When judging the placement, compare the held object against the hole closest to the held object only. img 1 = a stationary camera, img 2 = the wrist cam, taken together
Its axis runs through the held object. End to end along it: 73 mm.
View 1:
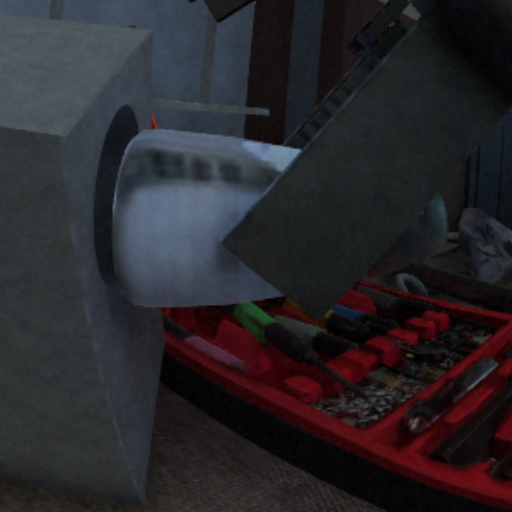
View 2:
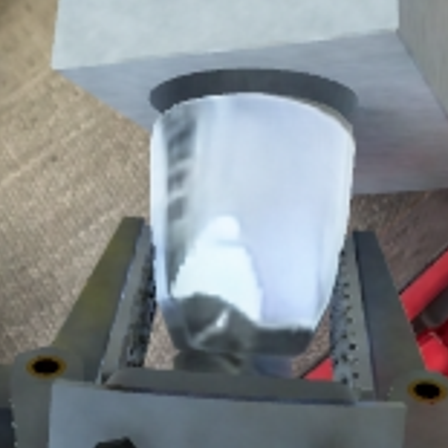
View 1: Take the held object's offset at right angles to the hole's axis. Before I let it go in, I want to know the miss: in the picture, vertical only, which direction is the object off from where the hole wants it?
Down
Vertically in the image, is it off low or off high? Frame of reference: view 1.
Low
